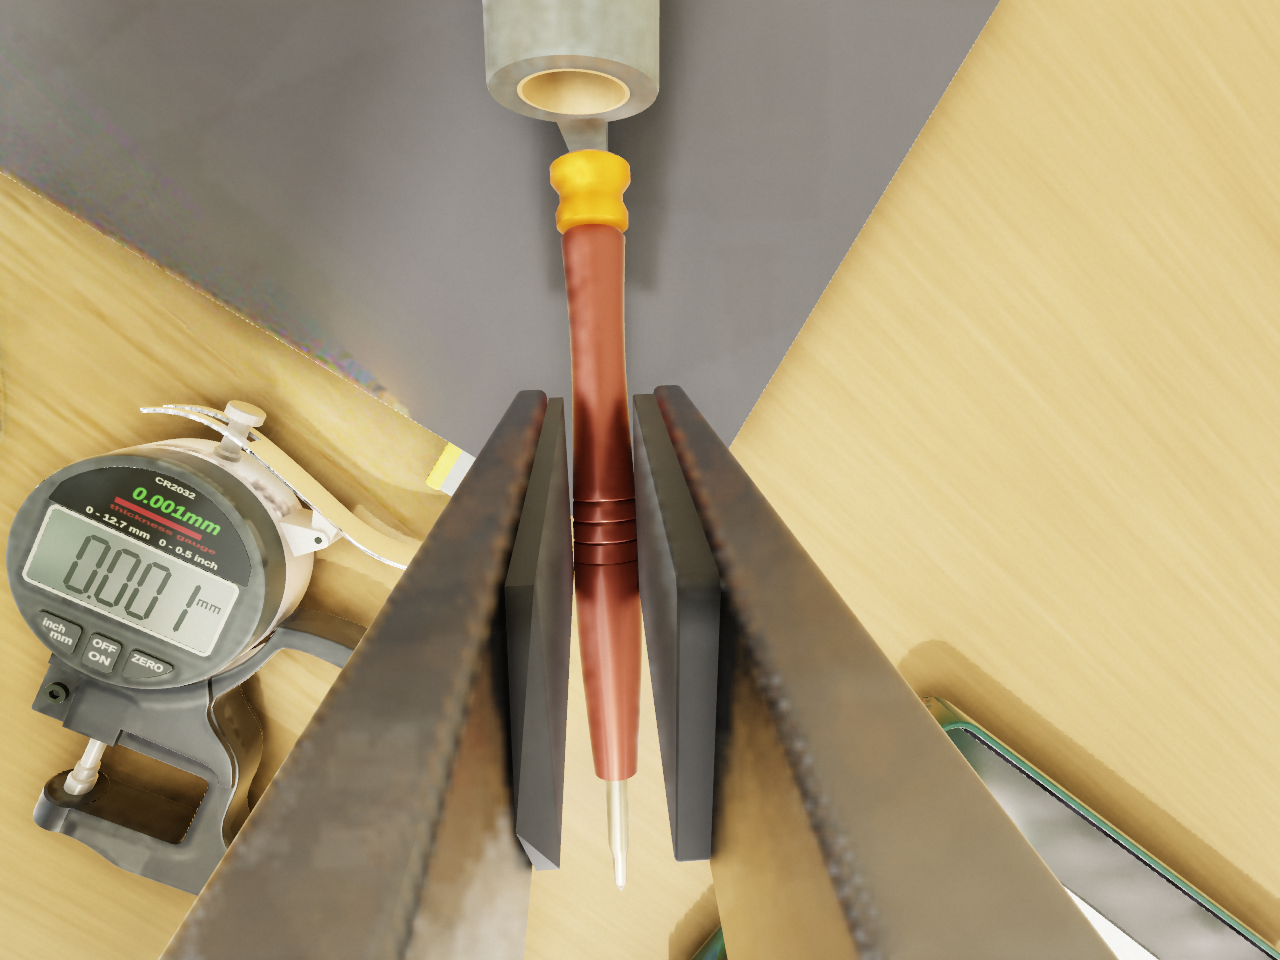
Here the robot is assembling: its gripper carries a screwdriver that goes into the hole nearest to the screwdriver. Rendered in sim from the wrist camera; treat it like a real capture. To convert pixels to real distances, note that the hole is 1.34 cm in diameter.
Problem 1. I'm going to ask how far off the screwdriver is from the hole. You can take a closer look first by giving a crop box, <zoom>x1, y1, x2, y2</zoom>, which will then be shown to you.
<zoom>360, 20, 900, 560</zoom>
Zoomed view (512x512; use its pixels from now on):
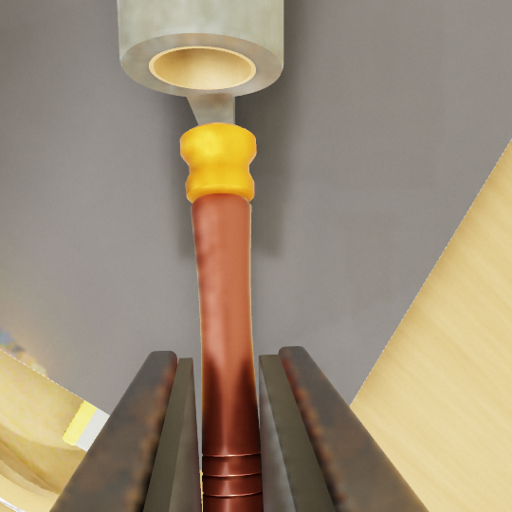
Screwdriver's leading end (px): x=217, y=137
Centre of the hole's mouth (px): x=202, y=69
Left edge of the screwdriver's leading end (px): x=179, y=137
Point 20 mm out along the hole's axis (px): x=206, y=222
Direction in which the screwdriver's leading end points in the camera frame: [-0.04, -1.00, -0.06]
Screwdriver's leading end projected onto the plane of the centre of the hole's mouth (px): x=217, y=91

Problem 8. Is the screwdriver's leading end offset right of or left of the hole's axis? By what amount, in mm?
Right, 2.0 mm

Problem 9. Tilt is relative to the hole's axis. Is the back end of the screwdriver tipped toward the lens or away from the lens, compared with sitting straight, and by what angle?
Toward the lens, 8°

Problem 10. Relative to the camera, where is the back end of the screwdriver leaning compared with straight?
Toward the camera

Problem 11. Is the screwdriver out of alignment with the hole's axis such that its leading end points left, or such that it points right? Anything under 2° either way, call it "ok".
ok

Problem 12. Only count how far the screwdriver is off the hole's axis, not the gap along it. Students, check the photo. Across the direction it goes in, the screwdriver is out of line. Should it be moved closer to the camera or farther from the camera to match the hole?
Closer

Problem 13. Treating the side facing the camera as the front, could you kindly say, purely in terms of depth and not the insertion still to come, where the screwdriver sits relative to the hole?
Behind it
